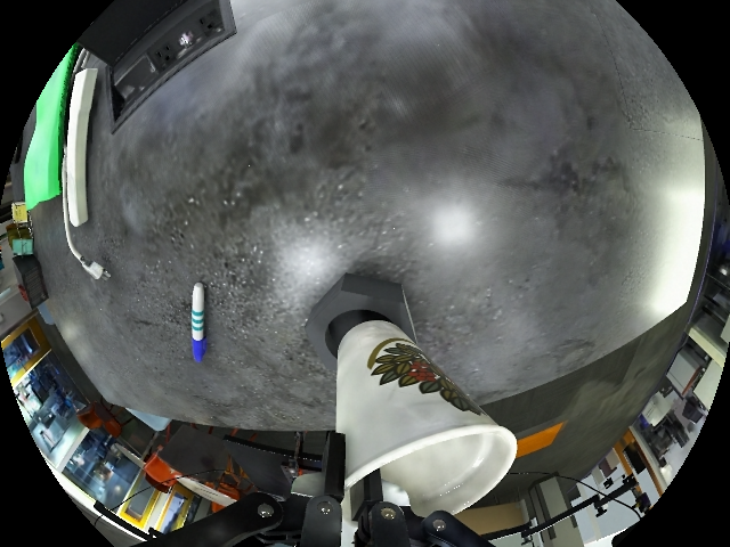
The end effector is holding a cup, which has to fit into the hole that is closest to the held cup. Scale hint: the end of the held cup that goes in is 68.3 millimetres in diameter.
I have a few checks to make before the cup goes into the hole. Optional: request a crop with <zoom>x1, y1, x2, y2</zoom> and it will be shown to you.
<zoom>150, 167, 530, 547</zoom>
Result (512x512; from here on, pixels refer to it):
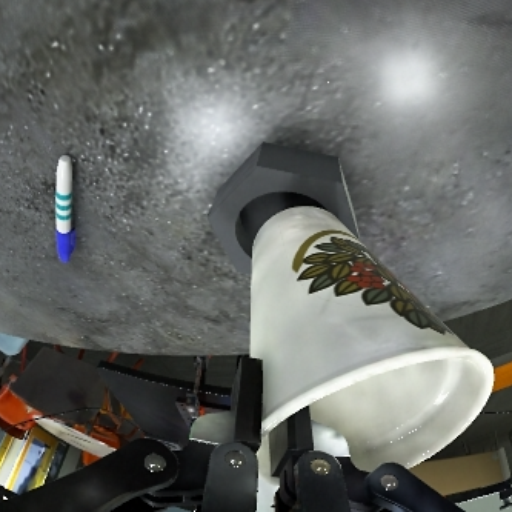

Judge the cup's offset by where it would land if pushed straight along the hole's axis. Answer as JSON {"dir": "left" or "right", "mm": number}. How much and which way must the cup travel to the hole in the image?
{"dir": "left", "mm": 11.4}

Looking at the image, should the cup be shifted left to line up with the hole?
Yes

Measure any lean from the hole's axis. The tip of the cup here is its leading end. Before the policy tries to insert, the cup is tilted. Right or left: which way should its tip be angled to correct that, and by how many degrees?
Right, 11 degrees

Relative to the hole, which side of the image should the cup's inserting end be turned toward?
Right

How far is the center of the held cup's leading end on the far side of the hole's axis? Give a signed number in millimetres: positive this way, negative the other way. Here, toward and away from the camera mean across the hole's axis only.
-2.8

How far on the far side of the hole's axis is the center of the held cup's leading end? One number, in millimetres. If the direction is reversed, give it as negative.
-2.8

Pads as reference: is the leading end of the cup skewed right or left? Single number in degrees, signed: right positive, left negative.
-7

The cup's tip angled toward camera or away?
away

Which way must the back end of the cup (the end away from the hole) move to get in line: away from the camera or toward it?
Away from the camera

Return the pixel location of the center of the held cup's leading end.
[300, 249]

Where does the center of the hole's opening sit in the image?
[285, 234]

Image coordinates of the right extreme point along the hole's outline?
[335, 236]

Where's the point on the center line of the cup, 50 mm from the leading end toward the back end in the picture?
[317, 291]

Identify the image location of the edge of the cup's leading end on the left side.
[252, 250]

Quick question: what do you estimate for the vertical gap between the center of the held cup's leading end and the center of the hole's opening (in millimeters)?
19.1 mm

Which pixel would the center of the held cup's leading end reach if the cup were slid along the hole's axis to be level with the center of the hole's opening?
[300, 231]

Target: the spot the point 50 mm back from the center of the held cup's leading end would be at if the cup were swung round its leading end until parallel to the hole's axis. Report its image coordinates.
[299, 306]
